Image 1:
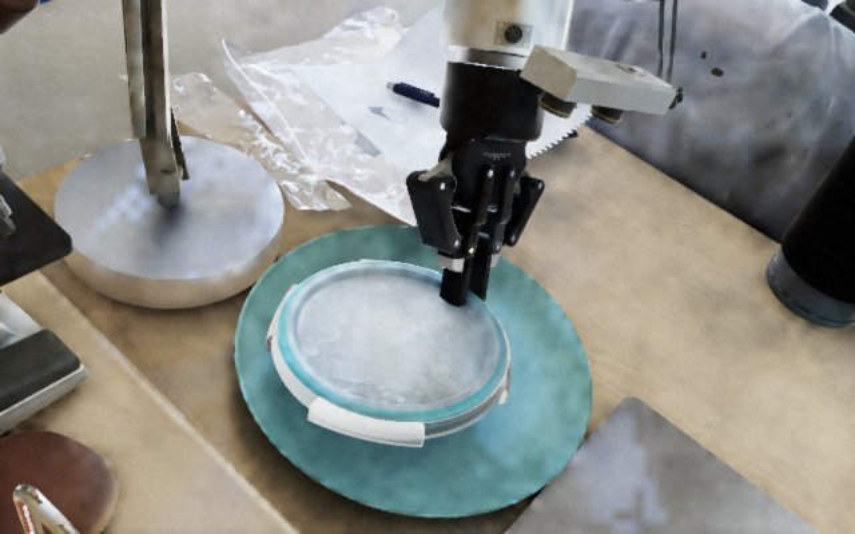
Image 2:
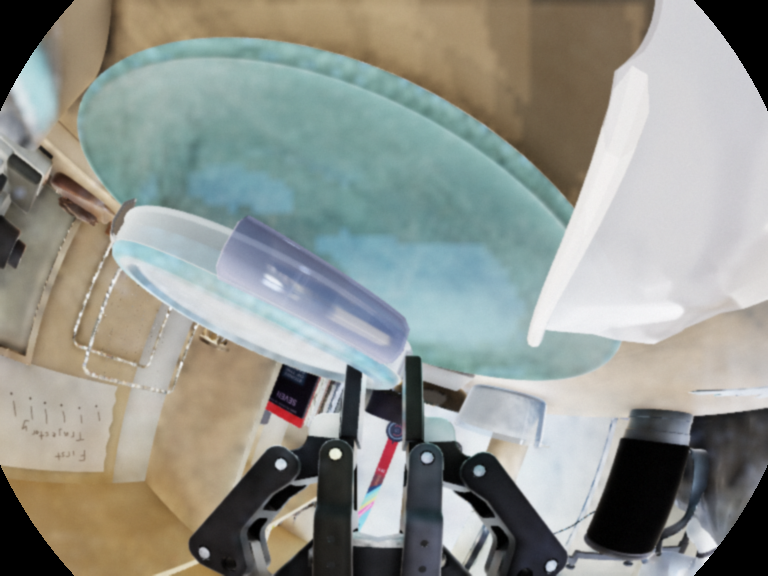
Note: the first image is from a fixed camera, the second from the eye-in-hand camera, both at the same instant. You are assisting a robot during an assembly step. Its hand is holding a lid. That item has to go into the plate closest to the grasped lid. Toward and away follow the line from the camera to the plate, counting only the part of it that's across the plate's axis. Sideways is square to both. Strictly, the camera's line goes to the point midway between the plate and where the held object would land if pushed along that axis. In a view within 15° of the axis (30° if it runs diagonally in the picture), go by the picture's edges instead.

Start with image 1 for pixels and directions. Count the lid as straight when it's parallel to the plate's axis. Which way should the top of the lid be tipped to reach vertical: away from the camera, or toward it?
toward
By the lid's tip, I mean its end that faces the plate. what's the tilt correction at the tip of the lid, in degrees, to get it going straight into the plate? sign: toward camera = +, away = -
-8°
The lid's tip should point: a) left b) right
a
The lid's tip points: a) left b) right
b
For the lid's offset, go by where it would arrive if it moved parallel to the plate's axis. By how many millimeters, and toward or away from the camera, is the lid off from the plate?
21.4 mm toward the camera.
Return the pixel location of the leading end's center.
(389, 352)
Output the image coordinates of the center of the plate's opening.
(421, 348)
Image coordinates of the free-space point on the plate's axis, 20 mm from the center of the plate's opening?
(426, 331)
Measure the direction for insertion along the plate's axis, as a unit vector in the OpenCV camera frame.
[-0.20, 0.70, 0.69]
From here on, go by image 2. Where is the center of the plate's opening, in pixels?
(318, 300)
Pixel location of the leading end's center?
(259, 301)
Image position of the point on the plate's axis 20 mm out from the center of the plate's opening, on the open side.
(303, 336)
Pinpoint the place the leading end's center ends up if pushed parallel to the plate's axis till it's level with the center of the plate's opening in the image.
(269, 280)
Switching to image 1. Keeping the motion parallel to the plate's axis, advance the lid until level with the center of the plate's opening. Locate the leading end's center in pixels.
(386, 362)
